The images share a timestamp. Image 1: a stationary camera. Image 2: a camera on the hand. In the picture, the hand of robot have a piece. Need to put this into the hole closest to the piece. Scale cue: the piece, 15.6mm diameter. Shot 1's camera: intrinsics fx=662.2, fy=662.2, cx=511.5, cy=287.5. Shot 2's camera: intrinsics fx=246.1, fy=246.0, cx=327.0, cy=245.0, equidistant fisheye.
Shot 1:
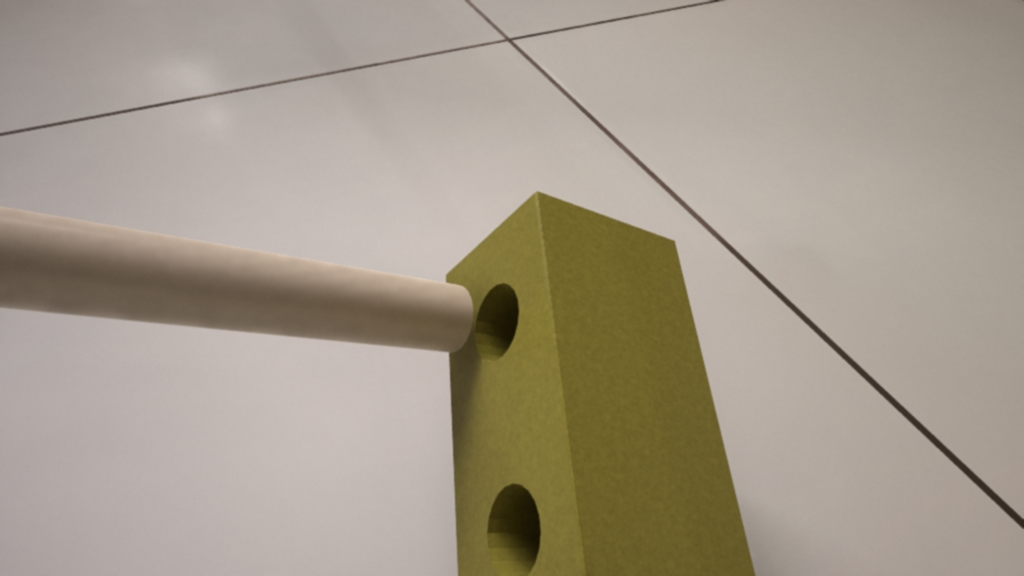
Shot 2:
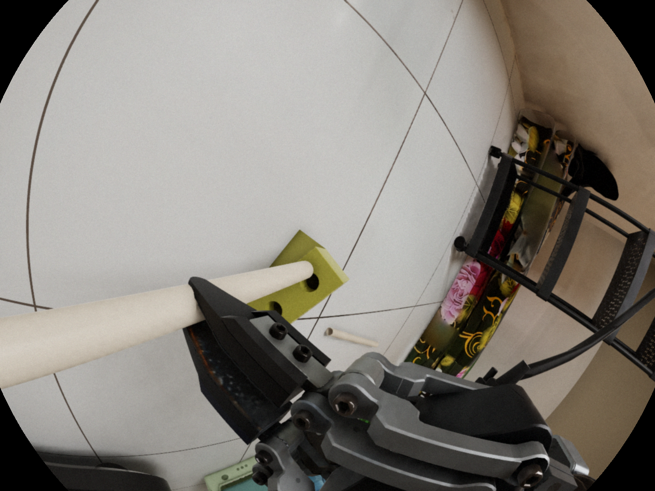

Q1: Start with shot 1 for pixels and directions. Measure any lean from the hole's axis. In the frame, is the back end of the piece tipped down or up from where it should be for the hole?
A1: down
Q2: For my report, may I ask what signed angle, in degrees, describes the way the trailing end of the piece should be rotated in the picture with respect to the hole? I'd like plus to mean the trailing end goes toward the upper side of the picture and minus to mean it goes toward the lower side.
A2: +4°
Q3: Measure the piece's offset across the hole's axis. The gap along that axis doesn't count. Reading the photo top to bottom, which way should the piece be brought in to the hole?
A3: Toward the top
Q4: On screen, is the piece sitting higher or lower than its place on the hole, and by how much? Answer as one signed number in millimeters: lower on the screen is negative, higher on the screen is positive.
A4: -1.2 mm
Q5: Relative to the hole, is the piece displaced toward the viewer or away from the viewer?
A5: Away from the viewer
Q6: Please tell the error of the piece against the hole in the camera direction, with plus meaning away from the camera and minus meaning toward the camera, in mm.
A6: +11.2 mm
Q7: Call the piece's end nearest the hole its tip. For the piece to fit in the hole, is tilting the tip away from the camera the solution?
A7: No
